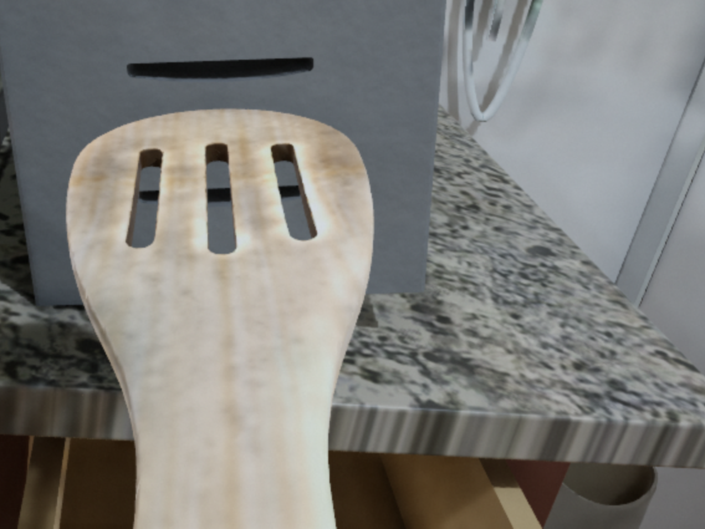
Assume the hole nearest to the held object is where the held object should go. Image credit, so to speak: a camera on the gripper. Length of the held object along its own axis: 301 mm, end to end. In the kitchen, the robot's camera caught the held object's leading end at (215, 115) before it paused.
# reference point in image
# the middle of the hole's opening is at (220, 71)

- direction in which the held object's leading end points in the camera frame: [-0.03, -0.38, 0.92]
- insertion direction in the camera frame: [-0.02, -0.40, 0.91]
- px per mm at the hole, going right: 3.2
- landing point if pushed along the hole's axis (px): (215, 50)
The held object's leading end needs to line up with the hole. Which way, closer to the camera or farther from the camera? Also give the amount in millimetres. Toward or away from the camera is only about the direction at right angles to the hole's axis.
6 mm farther
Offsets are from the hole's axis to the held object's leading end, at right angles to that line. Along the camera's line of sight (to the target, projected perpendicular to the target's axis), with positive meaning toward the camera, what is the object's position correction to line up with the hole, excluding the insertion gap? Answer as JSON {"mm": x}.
{"mm": -6}
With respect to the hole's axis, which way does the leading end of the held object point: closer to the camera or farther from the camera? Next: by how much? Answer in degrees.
1° farther
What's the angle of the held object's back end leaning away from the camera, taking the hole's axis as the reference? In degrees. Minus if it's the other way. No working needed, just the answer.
-1
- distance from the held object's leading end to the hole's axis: 7 mm
